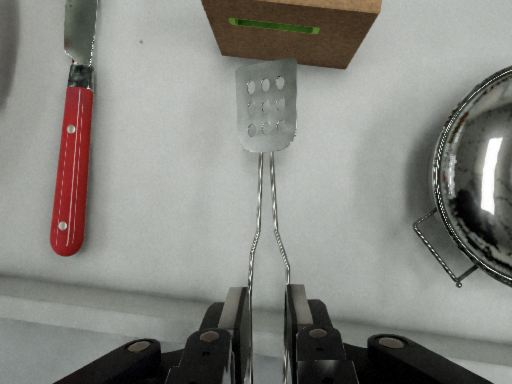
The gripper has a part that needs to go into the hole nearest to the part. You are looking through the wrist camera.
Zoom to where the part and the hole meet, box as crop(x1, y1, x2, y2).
crop(100, 0, 410, 310)
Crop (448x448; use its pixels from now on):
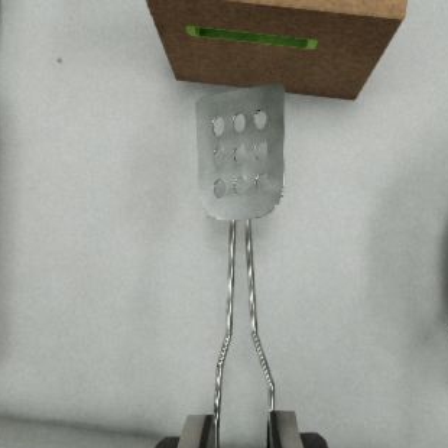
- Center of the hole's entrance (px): (251, 37)
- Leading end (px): (238, 89)
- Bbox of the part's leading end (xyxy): [196, 81, 283, 97]
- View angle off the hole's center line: 69 degrees
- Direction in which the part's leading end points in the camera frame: [-0.01, -1.00, 0.09]
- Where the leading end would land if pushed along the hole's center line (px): (245, 36)
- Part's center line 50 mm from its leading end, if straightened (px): (216, 265)

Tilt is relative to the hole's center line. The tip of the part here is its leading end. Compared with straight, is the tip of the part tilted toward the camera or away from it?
The tip is tilted 6° away from the camera.

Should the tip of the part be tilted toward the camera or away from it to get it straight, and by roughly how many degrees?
Toward the camera, 6°

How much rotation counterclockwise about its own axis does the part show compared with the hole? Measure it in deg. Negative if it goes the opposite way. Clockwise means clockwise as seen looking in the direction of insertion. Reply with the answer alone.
21

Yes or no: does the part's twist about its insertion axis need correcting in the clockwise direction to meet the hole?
Yes

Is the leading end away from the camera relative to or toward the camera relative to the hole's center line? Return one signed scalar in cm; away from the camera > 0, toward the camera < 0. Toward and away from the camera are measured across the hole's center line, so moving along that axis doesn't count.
0.00

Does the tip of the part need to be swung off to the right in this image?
Yes.
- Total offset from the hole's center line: 0.16 cm
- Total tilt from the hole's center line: 10 degrees
